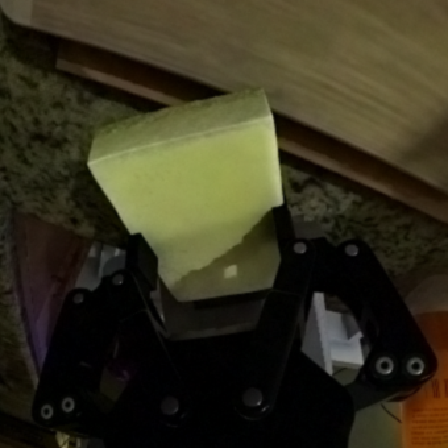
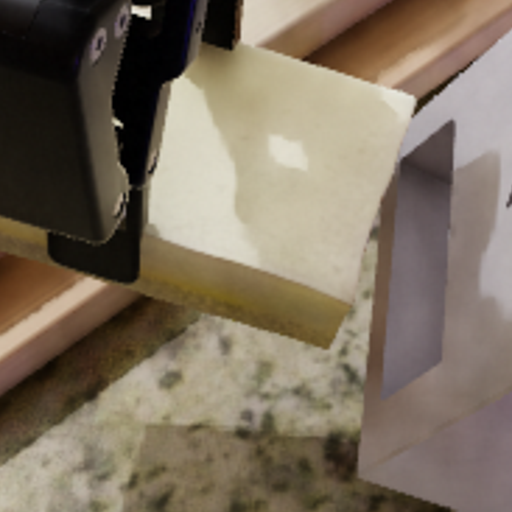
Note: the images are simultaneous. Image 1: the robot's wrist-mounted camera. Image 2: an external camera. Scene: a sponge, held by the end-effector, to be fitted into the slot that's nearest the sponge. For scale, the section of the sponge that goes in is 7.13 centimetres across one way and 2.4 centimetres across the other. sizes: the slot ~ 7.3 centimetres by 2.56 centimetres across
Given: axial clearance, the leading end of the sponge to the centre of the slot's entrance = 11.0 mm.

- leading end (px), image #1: (234, 278)
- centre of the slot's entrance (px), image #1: (231, 284)
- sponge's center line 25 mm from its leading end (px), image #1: (225, 256)
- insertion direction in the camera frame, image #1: [0.28, 0.25, 0.92]
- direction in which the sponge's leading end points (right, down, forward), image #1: [0.16, 0.64, 0.76]
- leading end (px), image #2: (380, 218)
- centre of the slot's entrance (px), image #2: (419, 250)
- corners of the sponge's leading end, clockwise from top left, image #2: (419, 94), (354, 300), (336, 356), (400, 153)
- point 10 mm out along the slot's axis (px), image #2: (386, 235)
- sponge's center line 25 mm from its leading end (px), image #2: (283, 187)
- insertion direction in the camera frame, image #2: [0.82, 0.38, 0.43]
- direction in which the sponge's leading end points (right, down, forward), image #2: [0.95, 0.30, 0.02]
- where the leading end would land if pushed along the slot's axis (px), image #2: (416, 235)
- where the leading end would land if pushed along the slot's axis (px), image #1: (239, 280)
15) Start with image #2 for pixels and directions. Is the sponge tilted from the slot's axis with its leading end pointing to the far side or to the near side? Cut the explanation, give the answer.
near side
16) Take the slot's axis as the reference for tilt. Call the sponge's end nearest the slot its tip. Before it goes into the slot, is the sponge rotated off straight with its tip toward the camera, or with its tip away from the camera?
It's rotated with its tip toward the camera.
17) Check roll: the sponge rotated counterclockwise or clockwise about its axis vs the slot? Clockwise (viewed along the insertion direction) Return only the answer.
counterclockwise
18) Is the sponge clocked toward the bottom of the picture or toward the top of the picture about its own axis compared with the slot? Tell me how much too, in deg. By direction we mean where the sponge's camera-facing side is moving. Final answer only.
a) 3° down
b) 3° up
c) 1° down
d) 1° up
b
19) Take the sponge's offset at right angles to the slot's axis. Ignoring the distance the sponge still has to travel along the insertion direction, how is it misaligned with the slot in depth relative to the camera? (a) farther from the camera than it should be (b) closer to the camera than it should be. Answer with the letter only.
a
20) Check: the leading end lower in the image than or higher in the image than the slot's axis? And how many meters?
0.003 m higher
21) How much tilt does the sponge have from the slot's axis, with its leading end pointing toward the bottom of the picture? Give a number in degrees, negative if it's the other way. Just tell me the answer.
-6
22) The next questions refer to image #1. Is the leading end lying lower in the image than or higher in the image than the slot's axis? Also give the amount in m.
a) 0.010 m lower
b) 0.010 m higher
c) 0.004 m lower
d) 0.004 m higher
d
